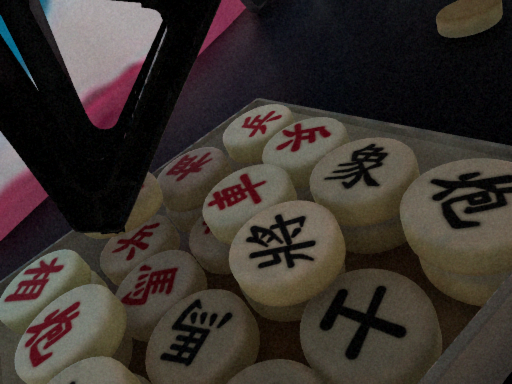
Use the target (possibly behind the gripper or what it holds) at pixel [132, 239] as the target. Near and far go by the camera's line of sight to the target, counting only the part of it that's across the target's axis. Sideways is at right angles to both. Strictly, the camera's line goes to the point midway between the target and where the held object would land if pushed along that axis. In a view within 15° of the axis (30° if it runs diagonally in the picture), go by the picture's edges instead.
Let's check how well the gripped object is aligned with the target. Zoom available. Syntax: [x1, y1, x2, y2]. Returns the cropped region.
[40, 140, 190, 290]
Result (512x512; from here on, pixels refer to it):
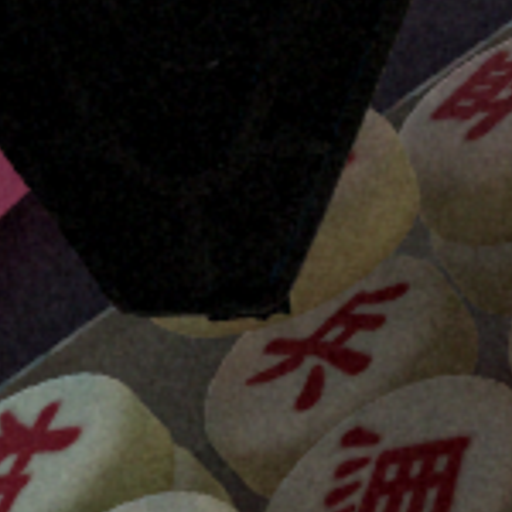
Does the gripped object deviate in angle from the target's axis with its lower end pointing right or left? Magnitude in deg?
Left, 9 degrees
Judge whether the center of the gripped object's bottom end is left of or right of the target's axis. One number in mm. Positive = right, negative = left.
3
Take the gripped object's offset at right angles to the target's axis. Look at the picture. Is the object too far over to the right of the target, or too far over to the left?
right
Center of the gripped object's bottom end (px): (290, 253)
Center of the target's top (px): (317, 341)
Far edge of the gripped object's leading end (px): (252, 207)
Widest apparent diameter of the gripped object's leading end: 298 px
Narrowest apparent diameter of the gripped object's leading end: 126 px
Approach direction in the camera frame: [0.39, 0.75, 0.54]
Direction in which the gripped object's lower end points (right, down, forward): [0.26, 0.83, 0.50]
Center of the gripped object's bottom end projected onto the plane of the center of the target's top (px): (347, 326)
